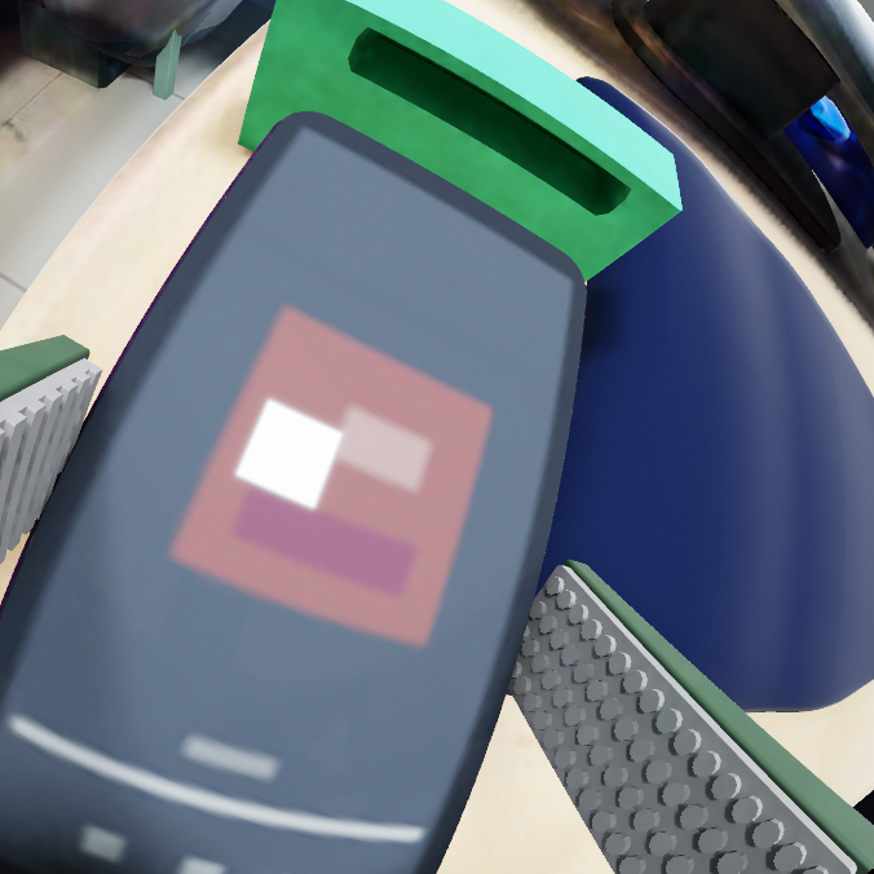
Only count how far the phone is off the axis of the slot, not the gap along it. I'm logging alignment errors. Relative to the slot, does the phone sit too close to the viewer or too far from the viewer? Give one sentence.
It sits too far from the viewer.
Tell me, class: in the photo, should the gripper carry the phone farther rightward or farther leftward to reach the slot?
It should carry it farther rightward.
